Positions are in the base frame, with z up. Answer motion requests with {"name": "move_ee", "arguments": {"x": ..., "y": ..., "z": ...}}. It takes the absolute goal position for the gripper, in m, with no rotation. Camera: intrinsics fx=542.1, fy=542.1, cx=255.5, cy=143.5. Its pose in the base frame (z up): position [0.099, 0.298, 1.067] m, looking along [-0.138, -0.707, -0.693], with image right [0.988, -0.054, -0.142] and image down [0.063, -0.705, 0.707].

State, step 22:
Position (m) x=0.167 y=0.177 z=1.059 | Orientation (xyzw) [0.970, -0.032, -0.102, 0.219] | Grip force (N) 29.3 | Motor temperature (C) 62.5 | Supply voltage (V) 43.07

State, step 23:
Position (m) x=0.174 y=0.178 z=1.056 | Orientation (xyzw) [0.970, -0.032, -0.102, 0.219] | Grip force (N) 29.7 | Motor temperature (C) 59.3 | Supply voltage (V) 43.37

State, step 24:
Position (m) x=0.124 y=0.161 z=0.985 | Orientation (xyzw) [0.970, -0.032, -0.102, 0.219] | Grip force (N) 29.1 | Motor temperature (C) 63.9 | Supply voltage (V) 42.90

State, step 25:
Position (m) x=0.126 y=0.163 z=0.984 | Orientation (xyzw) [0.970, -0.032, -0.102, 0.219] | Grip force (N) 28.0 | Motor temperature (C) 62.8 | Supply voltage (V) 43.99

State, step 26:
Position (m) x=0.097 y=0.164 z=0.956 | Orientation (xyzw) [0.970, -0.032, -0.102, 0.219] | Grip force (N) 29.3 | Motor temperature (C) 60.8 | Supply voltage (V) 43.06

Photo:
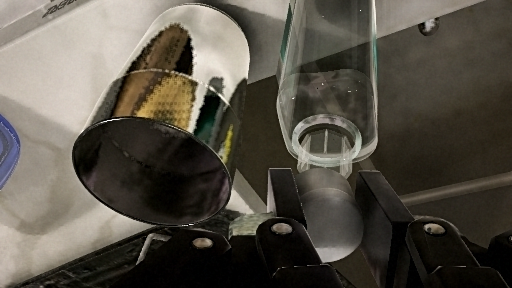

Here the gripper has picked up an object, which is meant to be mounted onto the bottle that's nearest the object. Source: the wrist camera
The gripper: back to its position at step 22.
{"name": "move_ee", "arguments": {"x": 0.167, "y": 0.177, "z": 1.059}}
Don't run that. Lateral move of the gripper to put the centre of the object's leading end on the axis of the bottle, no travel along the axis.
{"name": "move_ee", "arguments": {"x": 0.099, "y": 0.167, "z": 0.956}}
